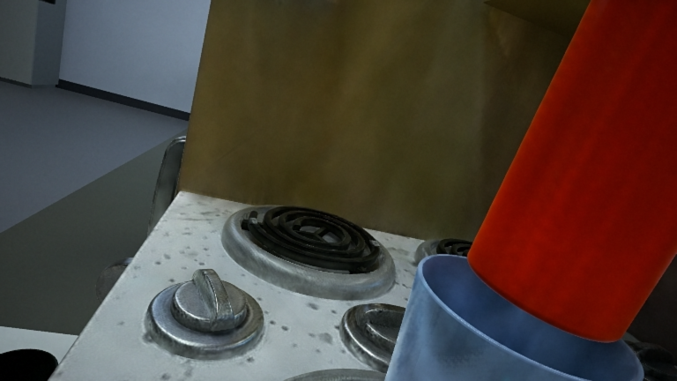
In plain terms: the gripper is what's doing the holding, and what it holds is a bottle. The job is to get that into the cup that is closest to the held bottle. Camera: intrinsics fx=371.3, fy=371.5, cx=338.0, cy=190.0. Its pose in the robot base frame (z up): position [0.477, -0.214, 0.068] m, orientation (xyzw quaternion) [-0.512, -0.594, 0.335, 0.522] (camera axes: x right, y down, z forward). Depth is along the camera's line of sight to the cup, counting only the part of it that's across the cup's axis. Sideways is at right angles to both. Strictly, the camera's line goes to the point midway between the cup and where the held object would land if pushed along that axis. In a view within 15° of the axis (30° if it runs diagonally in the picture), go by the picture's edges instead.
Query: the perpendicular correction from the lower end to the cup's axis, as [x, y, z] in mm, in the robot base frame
[-0.6, -2.0, 0.0]
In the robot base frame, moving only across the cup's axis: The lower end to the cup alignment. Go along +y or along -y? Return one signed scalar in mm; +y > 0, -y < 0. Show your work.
Move right ≈ -1.9 mm, along [0.63, 0.77, 0.00]
Move farther from the camera ≈ -0.8 mm, along [-0.77, 0.63, 0.00]
y: -1.9 × 0.77 + -0.8 × 0.63 = -2.0 mm
=> -2.0
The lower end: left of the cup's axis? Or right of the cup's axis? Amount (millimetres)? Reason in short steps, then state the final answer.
Lower end at (535, 294), cup at (519, 306)
Gap along the axis ≈ 4.1 mm
Pushed straight in, it lands at (528, 309)
Its miss has a component of 9.7 px right
Scale that way ≈ 5.04 px/mm
Offset = 9.7 / 5.04 = 1.9 mm
=> 1.9 mm right
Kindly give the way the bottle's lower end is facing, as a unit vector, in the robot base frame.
[-0.02, -0.07, -1.00]
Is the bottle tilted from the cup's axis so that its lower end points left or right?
Left
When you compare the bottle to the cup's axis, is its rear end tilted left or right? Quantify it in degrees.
4 deg right
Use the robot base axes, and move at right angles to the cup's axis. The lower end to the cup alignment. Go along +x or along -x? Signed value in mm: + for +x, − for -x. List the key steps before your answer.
Move right ≈ -1.9 mm, along [0.63, 0.77, 0.00]
Move farther from the camera ≈ -0.8 mm, along [-0.77, 0.63, 0.00]
x: -1.9 × 0.63 + -0.8 × -0.77 = -0.6 mm
=> -0.6
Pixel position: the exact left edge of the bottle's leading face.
(467, 257)
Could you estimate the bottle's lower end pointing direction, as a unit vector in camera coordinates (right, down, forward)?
[-0.34, 0.91, 0.24]
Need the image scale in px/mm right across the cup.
5.0
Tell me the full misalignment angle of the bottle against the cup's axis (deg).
4
